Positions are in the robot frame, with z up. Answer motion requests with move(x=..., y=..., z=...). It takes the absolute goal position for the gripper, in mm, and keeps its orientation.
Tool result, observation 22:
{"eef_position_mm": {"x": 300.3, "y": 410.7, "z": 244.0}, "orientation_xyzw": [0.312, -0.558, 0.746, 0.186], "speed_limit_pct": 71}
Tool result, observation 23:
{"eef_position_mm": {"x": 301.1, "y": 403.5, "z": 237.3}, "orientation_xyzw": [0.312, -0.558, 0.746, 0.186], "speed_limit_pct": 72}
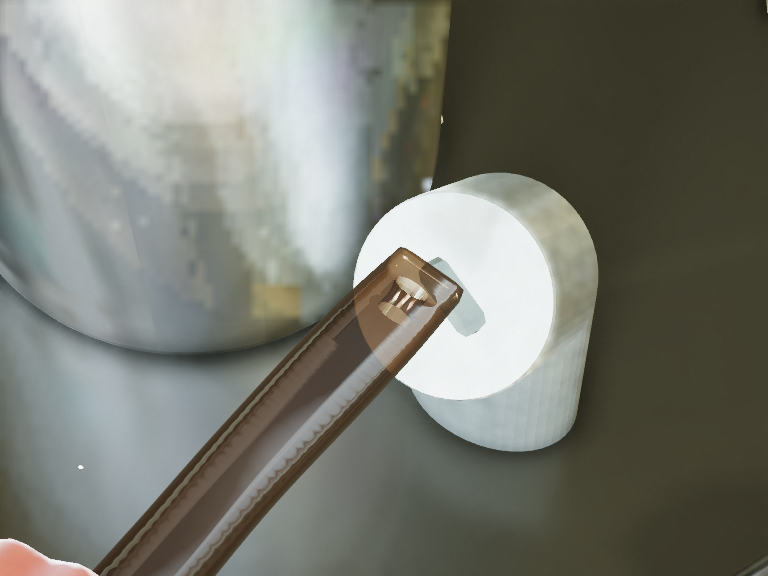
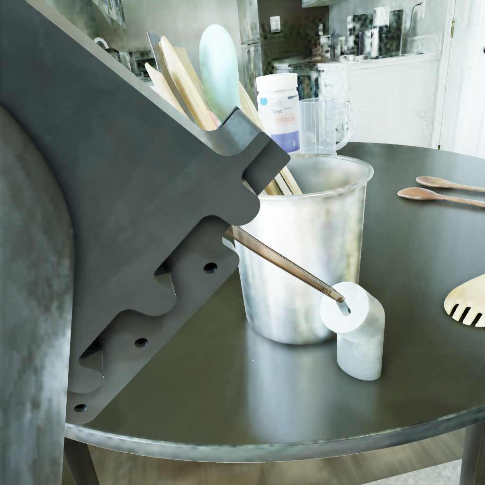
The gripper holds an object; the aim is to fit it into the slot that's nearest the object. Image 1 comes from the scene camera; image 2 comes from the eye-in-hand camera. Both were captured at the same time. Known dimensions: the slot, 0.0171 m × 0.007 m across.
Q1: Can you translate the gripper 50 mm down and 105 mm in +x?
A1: move(x=406.1, y=403.5, z=187.3)
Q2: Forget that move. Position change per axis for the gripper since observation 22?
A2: {"x": 0.8, "y": -7.2, "z": -6.7}
